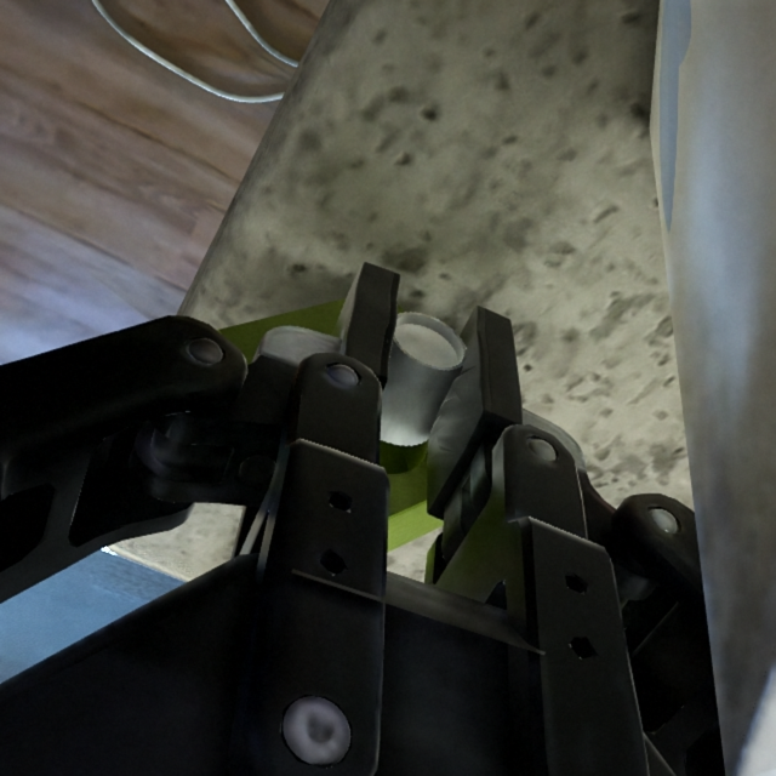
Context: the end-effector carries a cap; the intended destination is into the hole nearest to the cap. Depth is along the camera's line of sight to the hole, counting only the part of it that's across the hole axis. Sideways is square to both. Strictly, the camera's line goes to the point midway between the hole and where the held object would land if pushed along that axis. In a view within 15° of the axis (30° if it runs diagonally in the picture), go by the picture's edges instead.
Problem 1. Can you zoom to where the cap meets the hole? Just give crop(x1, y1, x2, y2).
crop(240, 250, 500, 510)
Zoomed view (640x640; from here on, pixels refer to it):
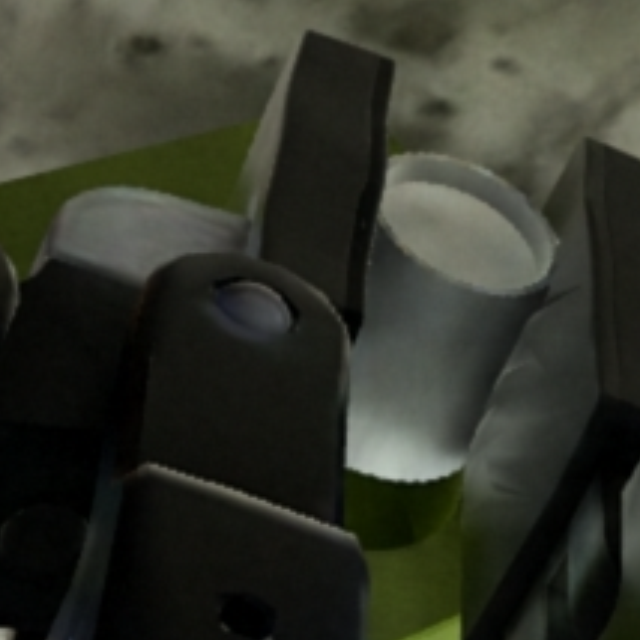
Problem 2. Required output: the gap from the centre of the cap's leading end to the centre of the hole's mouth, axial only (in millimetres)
8.9 mm
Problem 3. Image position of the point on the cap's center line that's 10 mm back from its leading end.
x=419, y=302
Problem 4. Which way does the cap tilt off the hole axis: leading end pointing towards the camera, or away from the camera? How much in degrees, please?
towards, 7 degrees
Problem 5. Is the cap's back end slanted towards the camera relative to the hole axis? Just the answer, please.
no
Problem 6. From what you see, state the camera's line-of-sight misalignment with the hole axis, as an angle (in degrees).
42 degrees
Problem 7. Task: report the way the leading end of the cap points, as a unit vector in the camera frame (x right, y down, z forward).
[-0.37, 0.70, 0.62]
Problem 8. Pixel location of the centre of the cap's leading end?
x=368, y=396
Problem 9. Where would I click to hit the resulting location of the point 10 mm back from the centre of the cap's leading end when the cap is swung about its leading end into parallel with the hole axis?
x=416, y=313
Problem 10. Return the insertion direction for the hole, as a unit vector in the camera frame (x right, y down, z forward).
[-0.34, 0.62, 0.71]
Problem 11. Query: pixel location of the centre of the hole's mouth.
x=343, y=444
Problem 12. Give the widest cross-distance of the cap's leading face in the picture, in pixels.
243 px
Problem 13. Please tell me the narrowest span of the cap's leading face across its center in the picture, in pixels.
151 px
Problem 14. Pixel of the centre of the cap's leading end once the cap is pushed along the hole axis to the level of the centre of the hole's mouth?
x=328, y=464
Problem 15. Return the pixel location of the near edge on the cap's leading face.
x=327, y=465
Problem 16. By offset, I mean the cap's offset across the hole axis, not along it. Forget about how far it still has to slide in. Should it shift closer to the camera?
No
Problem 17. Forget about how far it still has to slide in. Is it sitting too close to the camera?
Yes
